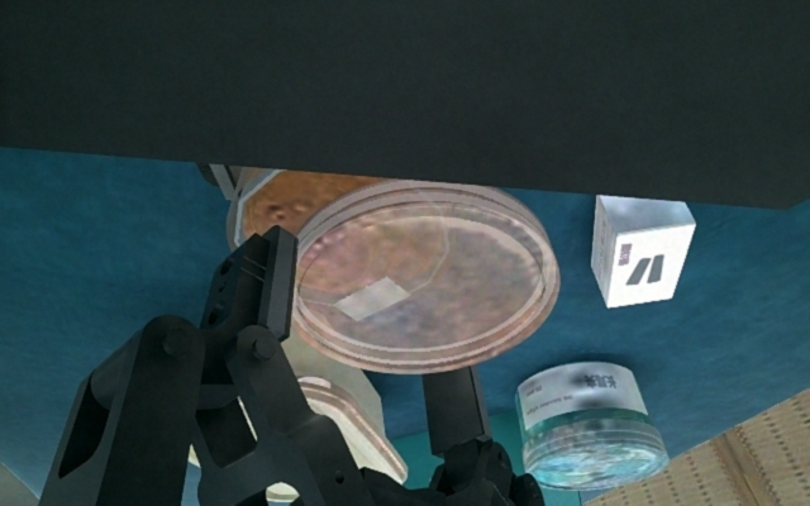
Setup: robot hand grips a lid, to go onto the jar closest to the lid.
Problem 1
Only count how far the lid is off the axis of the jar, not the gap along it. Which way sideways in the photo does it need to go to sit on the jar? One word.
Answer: left

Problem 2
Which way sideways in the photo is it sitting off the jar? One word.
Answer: right

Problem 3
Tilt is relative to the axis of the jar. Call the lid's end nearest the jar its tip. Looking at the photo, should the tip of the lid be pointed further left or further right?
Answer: It should be pointed further right.

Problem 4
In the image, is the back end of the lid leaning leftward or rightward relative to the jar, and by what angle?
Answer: Rightward, 2°

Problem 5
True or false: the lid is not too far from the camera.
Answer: True
